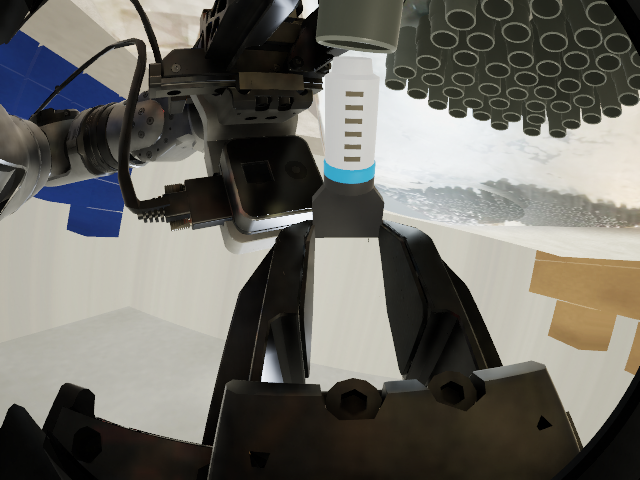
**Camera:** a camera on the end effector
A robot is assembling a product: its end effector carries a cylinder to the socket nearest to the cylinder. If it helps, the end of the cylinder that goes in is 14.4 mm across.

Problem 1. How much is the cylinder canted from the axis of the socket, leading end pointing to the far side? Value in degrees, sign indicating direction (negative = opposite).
-10
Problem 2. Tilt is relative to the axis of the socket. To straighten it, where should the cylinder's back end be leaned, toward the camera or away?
It should be leaned toward the camera.
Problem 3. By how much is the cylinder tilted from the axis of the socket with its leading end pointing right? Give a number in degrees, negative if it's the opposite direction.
-5
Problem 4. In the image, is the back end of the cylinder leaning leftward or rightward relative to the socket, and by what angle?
Rightward, 5°
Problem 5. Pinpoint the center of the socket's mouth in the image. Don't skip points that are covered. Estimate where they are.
[355, 46]
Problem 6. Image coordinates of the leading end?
[352, 57]
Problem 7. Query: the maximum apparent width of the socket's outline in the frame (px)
72 px
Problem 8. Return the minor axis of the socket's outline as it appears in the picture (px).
8 px
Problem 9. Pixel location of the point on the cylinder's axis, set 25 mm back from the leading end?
[350, 143]
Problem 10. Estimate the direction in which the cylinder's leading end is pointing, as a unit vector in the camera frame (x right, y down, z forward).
[-0.01, -0.78, -0.63]
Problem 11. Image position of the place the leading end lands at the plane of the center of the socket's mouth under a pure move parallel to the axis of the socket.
[354, 46]
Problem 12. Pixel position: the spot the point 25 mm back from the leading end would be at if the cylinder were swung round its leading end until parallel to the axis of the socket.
[342, 147]
